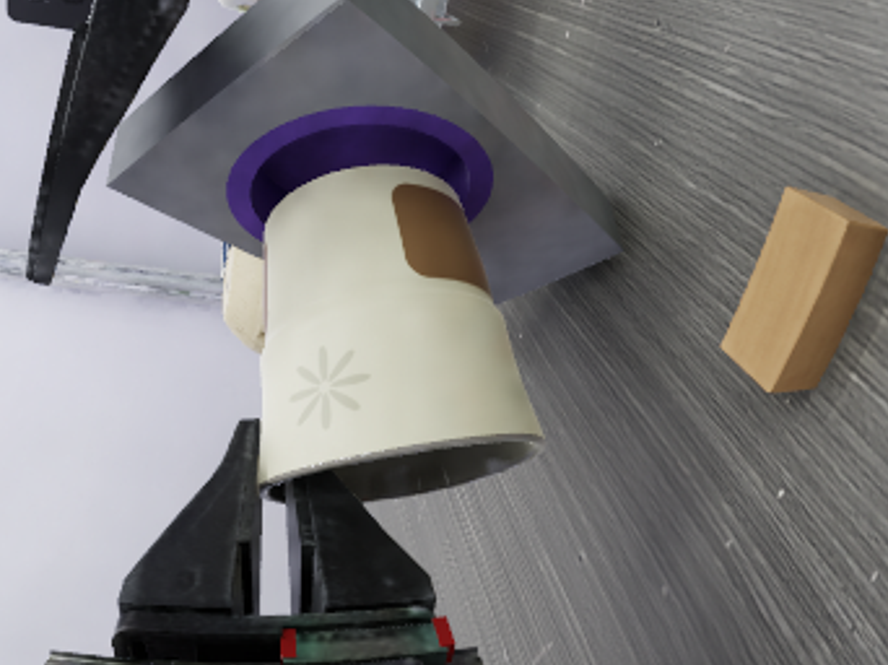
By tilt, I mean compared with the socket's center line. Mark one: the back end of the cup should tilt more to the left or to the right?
left
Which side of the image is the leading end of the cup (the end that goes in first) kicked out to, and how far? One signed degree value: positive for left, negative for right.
4°
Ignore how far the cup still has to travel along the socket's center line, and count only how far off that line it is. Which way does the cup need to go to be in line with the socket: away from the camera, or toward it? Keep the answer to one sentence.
It needs to go toward the camera.
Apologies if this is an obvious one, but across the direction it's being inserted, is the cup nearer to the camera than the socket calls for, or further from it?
further
